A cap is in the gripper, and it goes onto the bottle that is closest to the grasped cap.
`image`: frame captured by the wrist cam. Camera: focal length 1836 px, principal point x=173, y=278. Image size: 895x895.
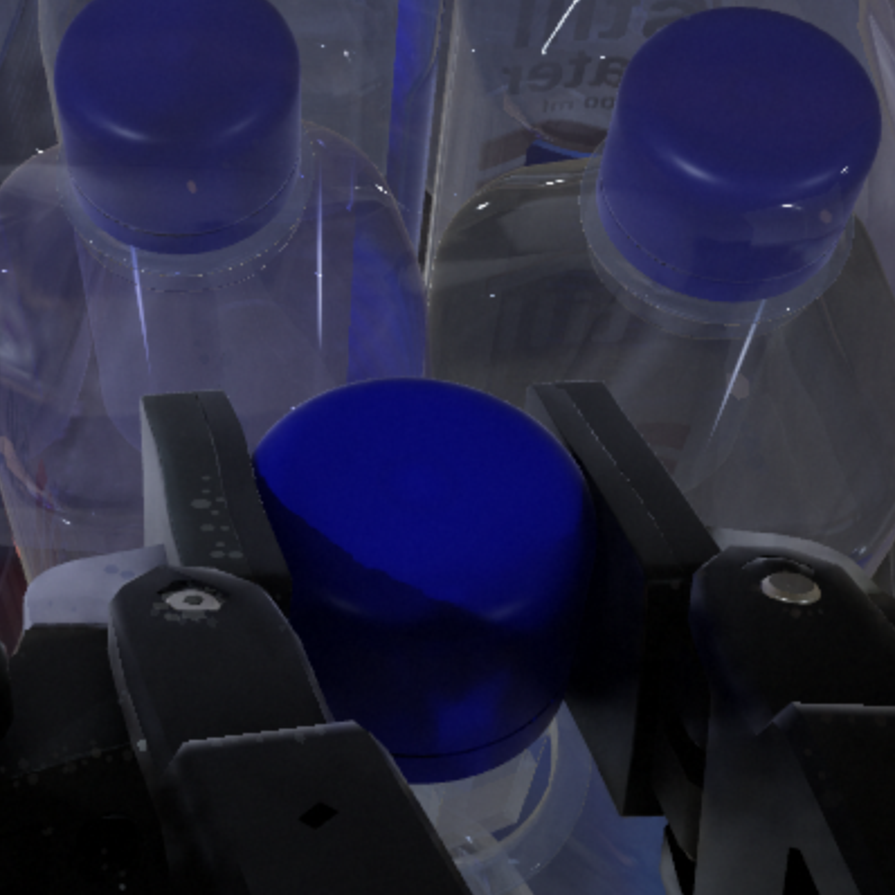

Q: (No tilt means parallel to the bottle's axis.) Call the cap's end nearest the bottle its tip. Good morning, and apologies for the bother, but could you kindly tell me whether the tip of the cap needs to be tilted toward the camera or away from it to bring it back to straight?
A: Away
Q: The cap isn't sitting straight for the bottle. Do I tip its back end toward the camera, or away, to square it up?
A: Toward
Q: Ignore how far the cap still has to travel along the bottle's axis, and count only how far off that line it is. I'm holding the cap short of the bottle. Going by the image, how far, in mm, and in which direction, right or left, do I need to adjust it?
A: 3.3 mm, right
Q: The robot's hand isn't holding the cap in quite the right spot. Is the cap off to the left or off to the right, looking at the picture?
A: It's off to the left.
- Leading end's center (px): x=400, y=643
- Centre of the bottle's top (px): x=434, y=670
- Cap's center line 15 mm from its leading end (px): x=413, y=528
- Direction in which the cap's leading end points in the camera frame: [0.01, 0.76, 0.65]
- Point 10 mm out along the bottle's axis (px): x=442, y=627
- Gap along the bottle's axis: 5.7 mm
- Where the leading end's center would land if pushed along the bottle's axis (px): x=397, y=667
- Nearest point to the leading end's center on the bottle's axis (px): x=438, y=646
